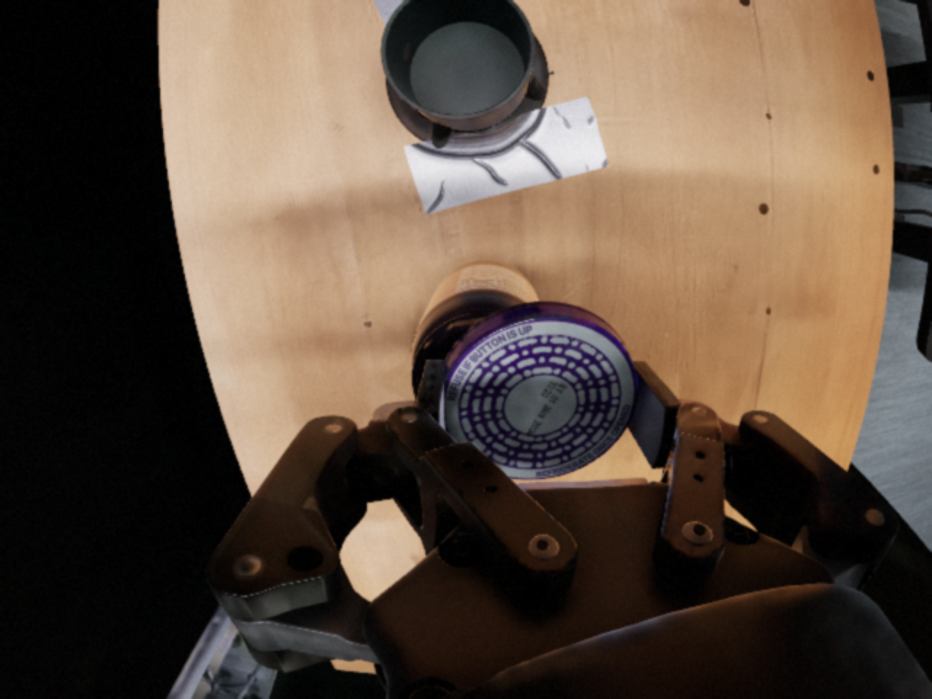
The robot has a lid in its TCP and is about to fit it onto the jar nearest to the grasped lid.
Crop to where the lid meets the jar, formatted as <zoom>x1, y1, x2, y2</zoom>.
<zoom>350, 160, 710, 520</zoom>
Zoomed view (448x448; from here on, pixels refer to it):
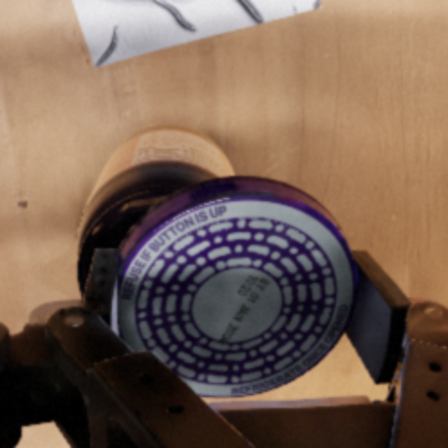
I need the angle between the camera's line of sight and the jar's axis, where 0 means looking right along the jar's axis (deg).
25 degrees
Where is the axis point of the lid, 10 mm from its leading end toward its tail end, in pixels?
(238, 310)
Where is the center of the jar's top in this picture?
(164, 286)
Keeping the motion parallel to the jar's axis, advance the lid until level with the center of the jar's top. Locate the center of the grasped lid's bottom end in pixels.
(223, 243)
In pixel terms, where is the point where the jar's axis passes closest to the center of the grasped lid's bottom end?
(162, 338)
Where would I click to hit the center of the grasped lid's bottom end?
(233, 289)
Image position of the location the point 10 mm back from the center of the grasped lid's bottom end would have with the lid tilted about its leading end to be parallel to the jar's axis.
(236, 305)
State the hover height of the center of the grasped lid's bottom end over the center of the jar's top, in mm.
34.8 mm
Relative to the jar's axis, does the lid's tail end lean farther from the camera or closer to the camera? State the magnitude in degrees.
Farther, 9 degrees
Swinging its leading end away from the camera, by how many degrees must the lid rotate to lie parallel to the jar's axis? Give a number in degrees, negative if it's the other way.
9
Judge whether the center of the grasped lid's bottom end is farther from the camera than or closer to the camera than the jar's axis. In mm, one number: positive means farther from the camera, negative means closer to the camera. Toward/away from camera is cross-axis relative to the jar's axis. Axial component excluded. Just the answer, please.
-13.8
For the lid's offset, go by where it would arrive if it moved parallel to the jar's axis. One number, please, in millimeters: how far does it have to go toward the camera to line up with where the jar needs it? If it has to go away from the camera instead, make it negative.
-13.8 mm
